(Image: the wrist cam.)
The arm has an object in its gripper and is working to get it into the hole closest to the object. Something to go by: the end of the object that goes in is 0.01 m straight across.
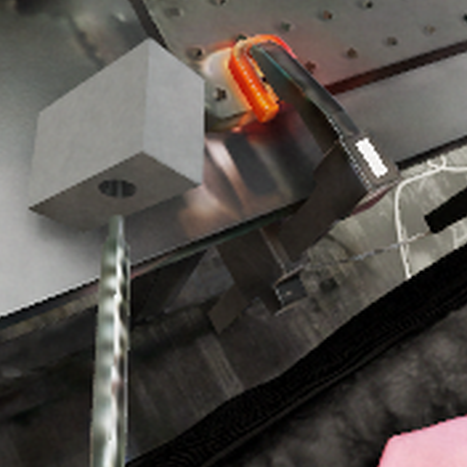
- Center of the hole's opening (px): (117, 188)
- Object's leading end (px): (116, 220)
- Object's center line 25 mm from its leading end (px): (114, 276)
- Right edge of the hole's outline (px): (137, 190)
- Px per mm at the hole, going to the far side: 1.3
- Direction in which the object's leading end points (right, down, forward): [0.00, -0.82, 0.57]
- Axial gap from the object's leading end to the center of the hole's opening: 11.1 mm
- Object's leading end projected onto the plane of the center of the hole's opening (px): (118, 193)
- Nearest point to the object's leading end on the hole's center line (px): (115, 216)
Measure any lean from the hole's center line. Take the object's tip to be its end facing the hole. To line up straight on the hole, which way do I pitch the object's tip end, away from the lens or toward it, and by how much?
Toward the lens, 15°
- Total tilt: 15°
